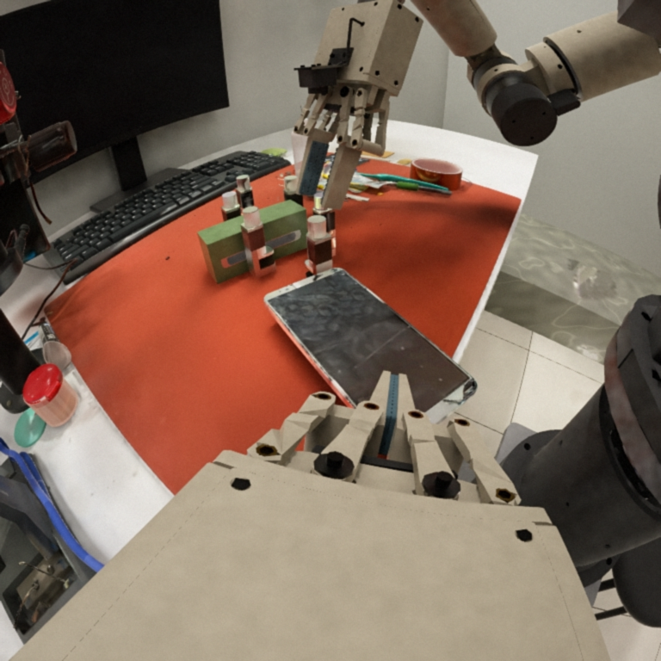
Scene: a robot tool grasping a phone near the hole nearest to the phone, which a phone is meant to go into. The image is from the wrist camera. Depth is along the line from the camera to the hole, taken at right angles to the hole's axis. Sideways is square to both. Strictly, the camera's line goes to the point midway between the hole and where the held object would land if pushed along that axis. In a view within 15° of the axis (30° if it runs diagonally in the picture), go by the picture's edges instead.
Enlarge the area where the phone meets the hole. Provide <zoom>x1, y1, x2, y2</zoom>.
<zoom>120, 90, 480, 450</zoom>
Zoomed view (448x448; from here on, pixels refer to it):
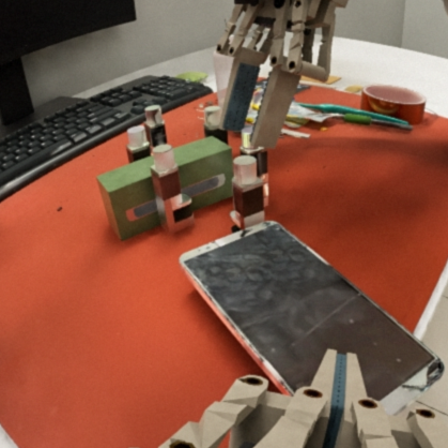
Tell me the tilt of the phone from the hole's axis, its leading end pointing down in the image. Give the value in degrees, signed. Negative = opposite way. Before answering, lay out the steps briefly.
Leading end at (226, 240)
50 mm back along its center line: (269, 282)
If it were straight, that would be at (271, 281)
The difference has a component of 2.0 px down in the image
At about 1.7 px/mm, that's 2.0 / 1.7 = 1.2 mm
Its rear end leans asin(1.2 / 50) = 1° that way, so its leading end points up in the image
Answer: -1
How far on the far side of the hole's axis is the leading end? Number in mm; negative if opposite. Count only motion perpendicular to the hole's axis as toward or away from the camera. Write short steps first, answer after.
Leading end at (226, 240), hole at (177, 196)
Gap along the axis ≈ 77.9 mm
Pushed straight in, it lands at (175, 194)
Its miss has a component of 3.1 px towards the camera
Scale that way ≈ 1.0 px/mm
Offset = 3.1 / 1.0 = 3.1 mm
Answer: -3.1
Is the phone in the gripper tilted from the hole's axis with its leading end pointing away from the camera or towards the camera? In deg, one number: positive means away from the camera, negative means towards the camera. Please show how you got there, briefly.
If it were straight, the phone would be seen about 45° from end-on
It's seen about 44° from end-on
Its rear end leans 45 - 44 = 1° towards the camera, so its leading end points away from the camera
Answer: 1
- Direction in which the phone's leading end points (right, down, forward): [-0.56, -0.58, 0.59]
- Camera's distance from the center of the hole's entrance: 33.9 cm
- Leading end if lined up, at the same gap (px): (228, 242)
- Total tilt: 2 deg
